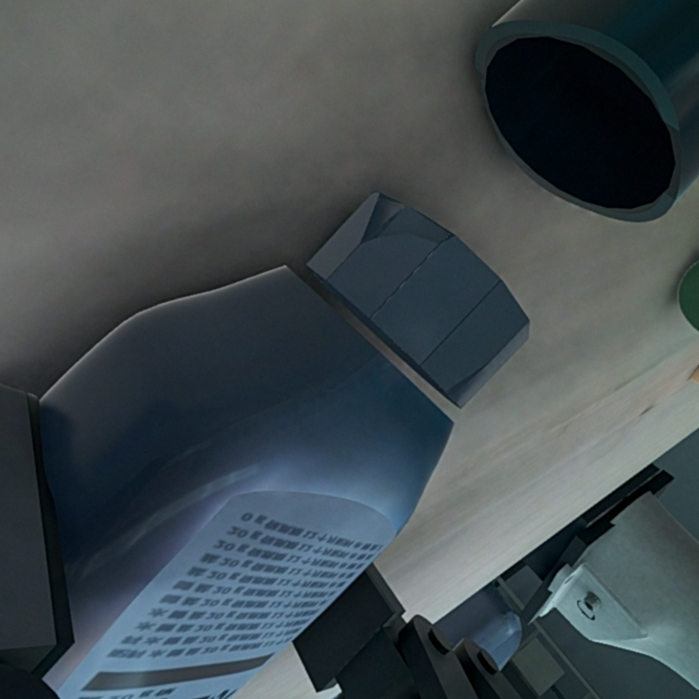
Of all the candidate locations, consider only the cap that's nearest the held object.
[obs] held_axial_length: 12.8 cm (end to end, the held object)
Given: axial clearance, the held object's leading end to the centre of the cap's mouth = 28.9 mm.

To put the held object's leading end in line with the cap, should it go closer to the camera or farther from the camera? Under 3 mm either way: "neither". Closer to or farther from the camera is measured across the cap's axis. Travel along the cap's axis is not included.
neither
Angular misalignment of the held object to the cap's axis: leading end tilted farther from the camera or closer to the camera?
farther
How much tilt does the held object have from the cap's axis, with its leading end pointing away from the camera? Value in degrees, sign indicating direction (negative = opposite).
4
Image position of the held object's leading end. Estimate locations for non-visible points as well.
x=445, y=267
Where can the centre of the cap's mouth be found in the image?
x=568, y=133
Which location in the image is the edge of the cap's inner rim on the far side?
x=533, y=170
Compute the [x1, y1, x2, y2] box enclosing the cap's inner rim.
[485, 36, 673, 208]
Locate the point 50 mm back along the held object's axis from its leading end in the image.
x=247, y=480
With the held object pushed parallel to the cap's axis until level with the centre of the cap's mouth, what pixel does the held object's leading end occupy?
x=569, y=135
